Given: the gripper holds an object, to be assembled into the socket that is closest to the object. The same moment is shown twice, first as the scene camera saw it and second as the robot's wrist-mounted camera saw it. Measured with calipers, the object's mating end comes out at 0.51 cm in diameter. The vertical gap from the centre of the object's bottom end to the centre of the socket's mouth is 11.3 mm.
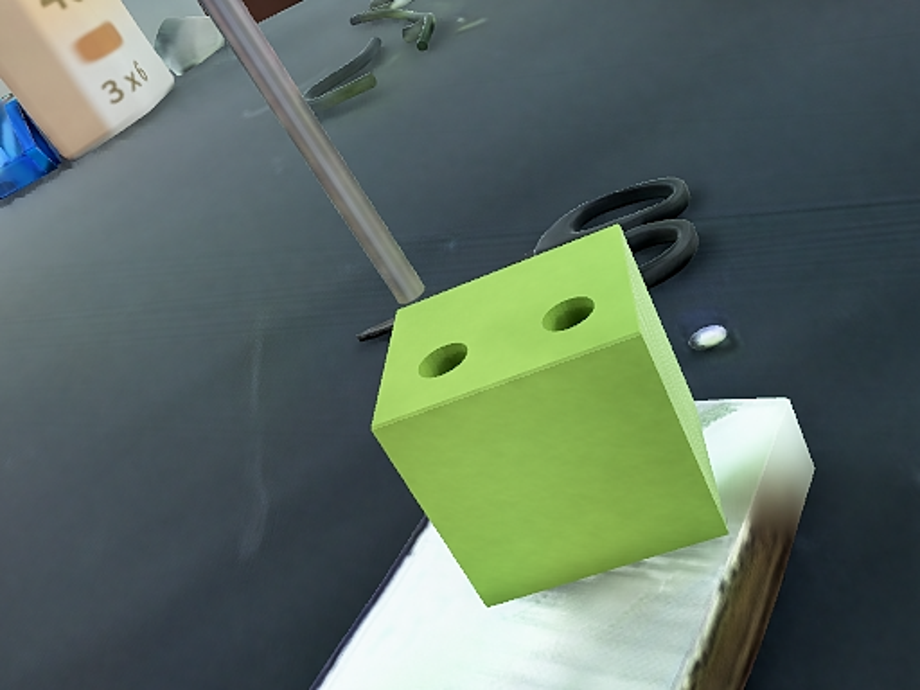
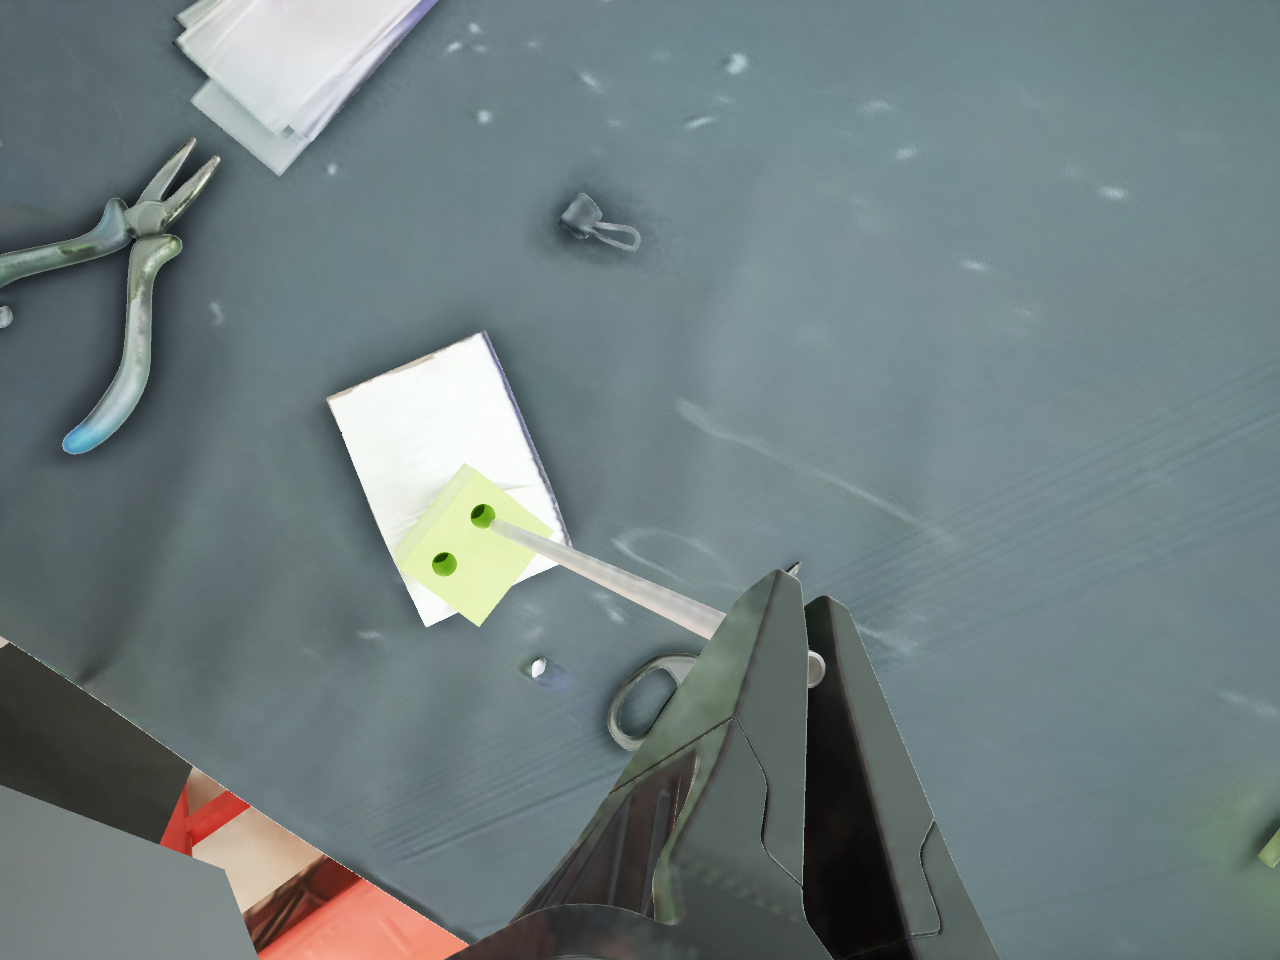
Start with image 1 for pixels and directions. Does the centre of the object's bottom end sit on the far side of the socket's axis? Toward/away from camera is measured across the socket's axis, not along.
yes

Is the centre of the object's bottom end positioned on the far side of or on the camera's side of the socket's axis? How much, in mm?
3.8 mm to the far side

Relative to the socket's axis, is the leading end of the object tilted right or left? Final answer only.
right

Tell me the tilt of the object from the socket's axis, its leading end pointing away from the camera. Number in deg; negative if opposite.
-2

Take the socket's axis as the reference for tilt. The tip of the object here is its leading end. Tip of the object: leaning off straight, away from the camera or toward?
Toward
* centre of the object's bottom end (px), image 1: (411, 295)
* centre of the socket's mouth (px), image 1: (442, 360)
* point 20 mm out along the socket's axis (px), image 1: (386, 261)
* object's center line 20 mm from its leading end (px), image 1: (346, 193)
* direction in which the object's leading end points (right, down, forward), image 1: [0.48, 0.76, 0.44]
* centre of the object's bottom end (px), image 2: (496, 525)
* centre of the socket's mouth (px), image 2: (483, 516)
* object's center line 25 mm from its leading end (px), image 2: (510, 532)
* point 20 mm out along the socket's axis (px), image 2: (490, 522)
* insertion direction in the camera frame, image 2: [-0.28, -0.08, 0.96]
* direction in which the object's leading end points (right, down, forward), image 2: [-0.32, -0.04, 0.95]
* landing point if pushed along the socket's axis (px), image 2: (492, 521)
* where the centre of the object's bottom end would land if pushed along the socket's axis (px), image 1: (442, 348)
